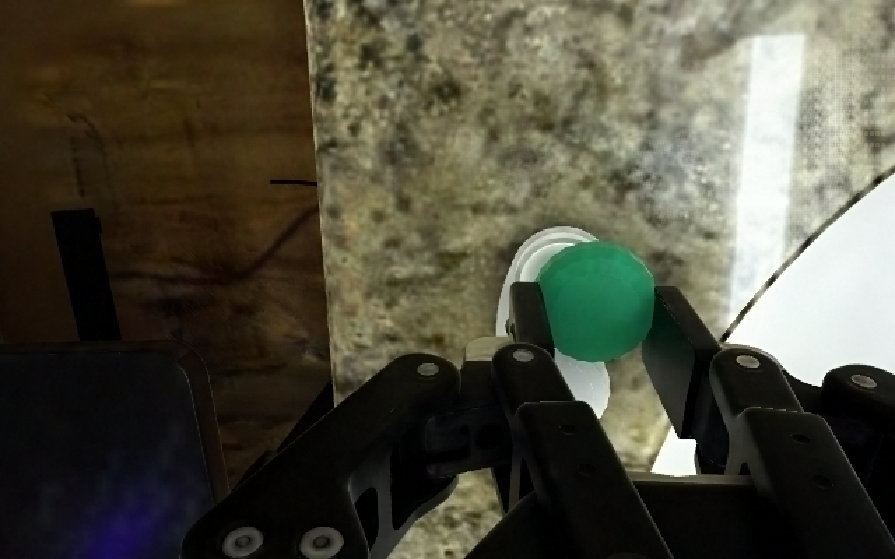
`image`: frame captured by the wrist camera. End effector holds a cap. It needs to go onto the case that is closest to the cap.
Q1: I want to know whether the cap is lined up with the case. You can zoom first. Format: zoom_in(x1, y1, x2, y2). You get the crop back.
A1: zoom_in(430, 150, 710, 430)
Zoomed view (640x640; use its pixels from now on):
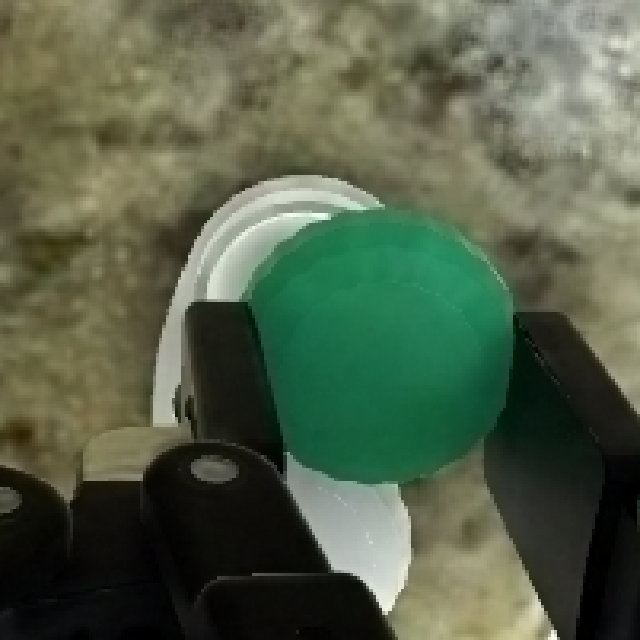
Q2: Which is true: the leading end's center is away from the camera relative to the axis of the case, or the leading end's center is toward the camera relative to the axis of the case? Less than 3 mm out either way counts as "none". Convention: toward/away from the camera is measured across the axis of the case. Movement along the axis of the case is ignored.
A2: none
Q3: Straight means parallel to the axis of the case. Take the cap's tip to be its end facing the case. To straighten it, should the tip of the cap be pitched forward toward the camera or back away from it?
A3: The tip should be pitched back away from the camera.
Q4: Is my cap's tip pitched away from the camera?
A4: No.
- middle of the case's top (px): [303, 308]
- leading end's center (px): [370, 337]
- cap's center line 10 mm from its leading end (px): [380, 373]
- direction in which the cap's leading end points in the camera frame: [0.10, -0.36, 0.93]
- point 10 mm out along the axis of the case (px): [305, 331]
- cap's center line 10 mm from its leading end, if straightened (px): [377, 363]
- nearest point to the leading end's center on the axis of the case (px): [305, 331]
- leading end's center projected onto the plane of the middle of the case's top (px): [364, 313]
